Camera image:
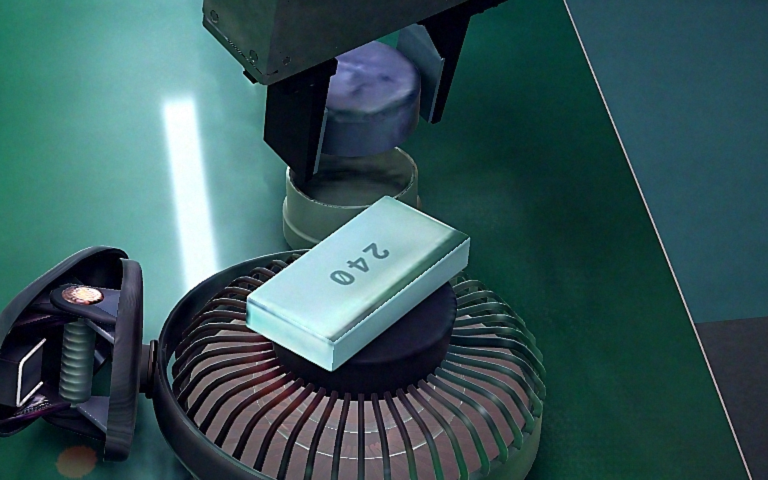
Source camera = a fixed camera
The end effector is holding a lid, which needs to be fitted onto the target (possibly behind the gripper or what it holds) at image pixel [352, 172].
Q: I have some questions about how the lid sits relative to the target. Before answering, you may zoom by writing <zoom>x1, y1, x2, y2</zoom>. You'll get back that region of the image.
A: <zoom>200, 30, 460, 290</zoom>
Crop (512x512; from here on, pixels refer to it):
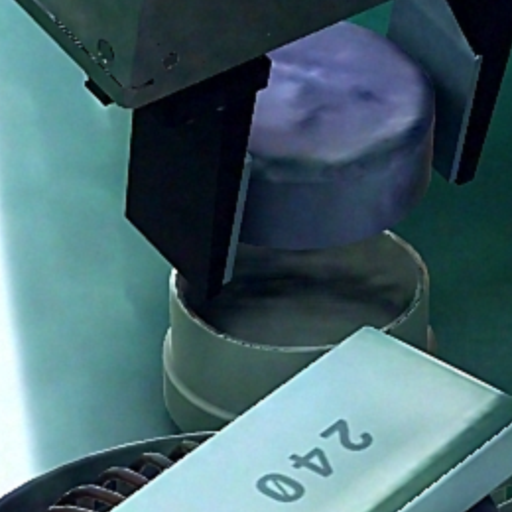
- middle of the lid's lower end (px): (291, 165)
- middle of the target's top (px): (299, 281)
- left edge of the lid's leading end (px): (151, 162)
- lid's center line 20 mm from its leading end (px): (294, 91)
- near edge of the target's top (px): (300, 354)
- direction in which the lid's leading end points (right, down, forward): [-0.04, 0.78, 0.62]
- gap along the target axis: 2.88 cm
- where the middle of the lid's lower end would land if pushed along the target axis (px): (292, 274)
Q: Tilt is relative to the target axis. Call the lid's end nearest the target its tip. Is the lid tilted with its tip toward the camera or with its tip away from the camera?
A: It's tilted 4° with its tip away from the camera.
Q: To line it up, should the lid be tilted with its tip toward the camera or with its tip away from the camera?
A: Tilt it 4° with its tip toward the camera.
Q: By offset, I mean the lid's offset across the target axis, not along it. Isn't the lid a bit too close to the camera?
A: No
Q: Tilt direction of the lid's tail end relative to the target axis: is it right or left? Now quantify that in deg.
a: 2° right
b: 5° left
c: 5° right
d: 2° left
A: a
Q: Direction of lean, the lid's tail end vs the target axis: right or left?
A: right
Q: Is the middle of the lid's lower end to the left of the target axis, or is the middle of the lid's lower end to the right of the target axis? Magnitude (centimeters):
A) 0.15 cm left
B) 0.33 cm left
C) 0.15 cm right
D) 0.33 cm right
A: A
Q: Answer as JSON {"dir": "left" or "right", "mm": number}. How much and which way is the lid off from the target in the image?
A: {"dir": "left", "mm": 1.5}
